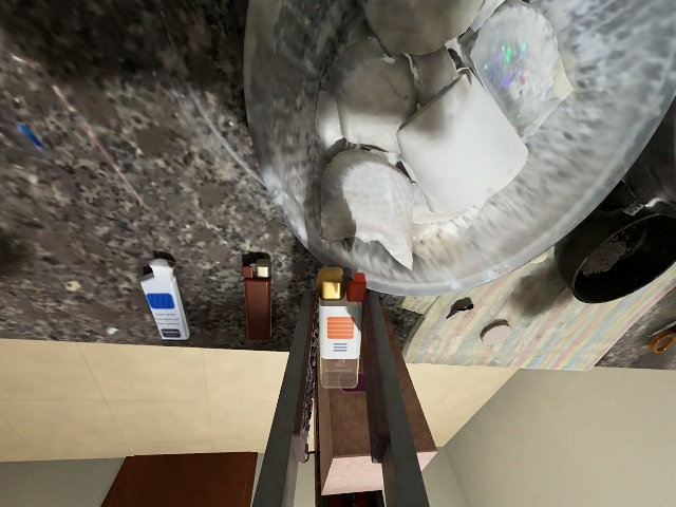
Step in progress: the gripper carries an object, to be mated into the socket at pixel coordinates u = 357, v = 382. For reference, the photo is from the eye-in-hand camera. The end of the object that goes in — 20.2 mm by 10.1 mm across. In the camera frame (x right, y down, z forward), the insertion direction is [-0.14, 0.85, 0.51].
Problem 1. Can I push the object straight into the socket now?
Not yet. Swing the object's rear end 8° to the right, pivoting on its leading end. Turn it 6° anticlockwise, as seen from its rear end. Shift the object 0.0102 m to the right and 0.0139 m further from the camera. Then slide it straight in.
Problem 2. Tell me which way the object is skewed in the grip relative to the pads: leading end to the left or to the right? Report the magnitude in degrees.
0°
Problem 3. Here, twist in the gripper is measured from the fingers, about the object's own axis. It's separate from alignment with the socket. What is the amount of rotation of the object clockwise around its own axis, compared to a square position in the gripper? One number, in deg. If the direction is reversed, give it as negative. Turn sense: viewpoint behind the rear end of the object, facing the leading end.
-1
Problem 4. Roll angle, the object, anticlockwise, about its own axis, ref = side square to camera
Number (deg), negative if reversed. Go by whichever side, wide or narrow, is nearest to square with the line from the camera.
2
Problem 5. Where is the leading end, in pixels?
(339, 381)
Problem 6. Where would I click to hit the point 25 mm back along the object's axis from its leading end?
(339, 350)
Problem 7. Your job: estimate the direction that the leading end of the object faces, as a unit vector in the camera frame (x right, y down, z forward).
[-0.01, 0.88, 0.47]
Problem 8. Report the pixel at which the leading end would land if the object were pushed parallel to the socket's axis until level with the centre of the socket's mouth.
(335, 396)
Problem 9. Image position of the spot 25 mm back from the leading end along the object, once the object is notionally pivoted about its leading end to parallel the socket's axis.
(346, 353)
